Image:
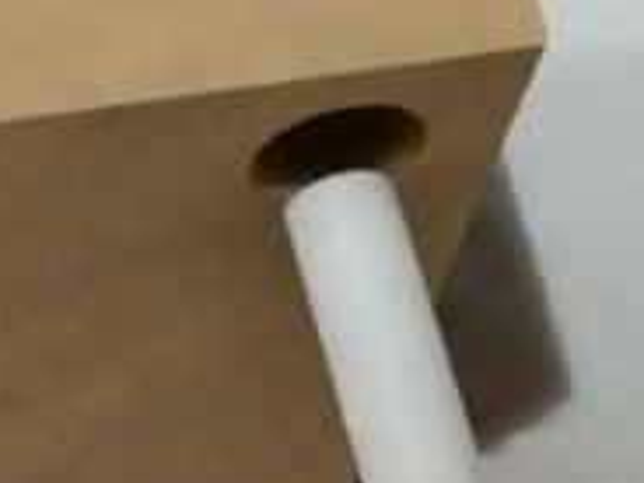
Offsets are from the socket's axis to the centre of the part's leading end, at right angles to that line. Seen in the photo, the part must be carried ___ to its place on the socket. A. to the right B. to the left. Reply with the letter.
A
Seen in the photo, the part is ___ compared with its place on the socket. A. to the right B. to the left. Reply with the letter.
B
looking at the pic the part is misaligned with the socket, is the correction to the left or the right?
to the right
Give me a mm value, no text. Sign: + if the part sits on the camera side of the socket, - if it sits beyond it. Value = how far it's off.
-3.0
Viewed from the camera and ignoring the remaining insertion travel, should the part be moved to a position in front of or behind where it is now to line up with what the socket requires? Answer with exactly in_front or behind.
in_front
